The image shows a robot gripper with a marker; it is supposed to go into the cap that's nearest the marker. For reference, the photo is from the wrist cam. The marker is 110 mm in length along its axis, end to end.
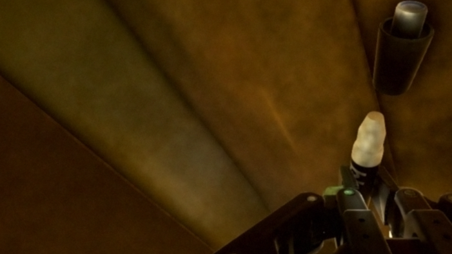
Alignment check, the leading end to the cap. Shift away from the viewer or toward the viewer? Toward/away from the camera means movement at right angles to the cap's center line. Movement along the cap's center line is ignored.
Toward
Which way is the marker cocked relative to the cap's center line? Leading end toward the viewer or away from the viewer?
Away
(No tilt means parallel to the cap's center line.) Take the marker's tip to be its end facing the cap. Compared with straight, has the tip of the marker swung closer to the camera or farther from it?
farther
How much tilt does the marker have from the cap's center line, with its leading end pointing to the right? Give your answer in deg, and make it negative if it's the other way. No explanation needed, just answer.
-1
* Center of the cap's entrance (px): [390, 84]
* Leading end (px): [375, 115]
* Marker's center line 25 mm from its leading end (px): [367, 152]
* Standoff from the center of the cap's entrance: 21.4 mm
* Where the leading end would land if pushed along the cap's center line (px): [384, 78]
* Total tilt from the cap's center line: 7°
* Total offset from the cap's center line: 4.4 mm
